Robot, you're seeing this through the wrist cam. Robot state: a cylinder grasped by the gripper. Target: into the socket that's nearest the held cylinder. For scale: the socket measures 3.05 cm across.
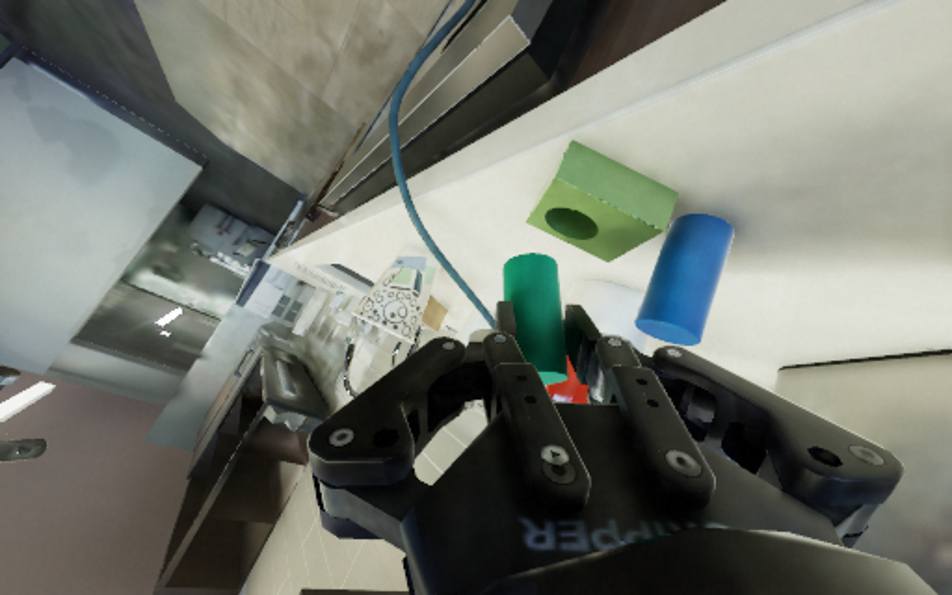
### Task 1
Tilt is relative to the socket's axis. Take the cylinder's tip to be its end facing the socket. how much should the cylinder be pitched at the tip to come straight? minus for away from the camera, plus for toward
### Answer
+12°
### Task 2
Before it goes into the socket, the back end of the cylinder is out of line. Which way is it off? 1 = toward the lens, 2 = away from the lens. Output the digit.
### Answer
1
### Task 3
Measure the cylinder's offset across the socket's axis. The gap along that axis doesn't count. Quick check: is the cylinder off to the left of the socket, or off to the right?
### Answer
It's off to the left.
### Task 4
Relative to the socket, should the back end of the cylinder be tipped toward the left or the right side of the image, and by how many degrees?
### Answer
Toward the left side, 24 degrees
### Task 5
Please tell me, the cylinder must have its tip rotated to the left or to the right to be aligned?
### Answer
To the right.
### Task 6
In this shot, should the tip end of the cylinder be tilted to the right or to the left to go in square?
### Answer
It should be tilted to the right.
